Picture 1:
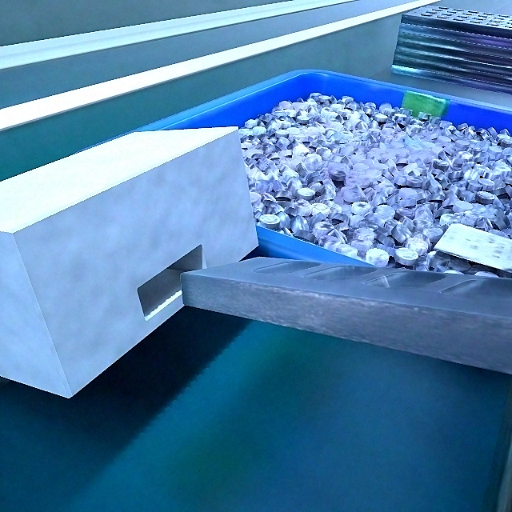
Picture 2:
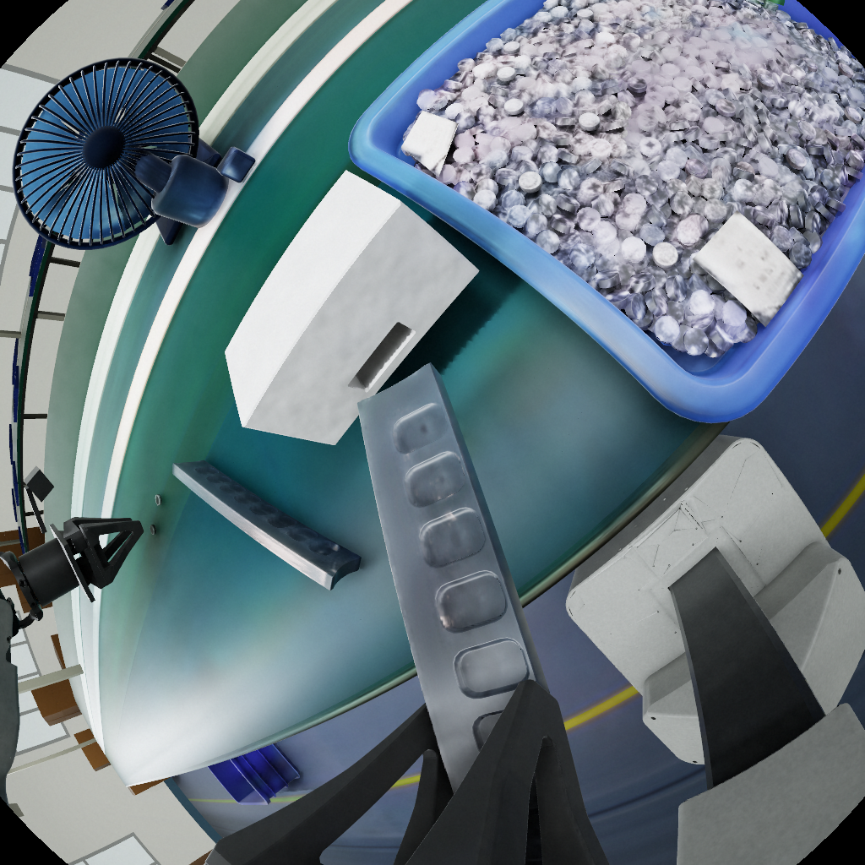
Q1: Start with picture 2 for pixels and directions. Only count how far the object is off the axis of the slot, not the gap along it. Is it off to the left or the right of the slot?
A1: left

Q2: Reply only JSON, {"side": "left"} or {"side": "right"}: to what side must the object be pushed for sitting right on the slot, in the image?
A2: {"side": "right"}

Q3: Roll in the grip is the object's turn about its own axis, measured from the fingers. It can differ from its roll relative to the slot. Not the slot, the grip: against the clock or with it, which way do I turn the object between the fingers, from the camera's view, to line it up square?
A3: against

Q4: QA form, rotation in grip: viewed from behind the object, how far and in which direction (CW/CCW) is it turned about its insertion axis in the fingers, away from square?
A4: 16° CW

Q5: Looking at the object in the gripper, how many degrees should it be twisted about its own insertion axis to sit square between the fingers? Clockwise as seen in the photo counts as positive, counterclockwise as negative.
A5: -16°

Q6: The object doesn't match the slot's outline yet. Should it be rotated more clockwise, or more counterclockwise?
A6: It should be rotated more counterclockwise.

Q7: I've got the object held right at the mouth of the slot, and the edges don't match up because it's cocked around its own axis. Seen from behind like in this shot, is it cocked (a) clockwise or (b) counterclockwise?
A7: a

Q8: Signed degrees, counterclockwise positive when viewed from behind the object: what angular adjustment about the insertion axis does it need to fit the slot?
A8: +15

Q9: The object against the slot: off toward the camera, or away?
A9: toward the camera

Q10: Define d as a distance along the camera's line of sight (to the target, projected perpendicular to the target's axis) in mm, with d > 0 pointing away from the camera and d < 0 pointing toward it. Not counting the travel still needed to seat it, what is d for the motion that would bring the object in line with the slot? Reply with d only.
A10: 2.6

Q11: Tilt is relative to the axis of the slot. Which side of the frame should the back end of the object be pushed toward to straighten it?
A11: Right

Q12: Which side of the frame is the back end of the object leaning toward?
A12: Left

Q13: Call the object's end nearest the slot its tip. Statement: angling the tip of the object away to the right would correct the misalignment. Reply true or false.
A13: false
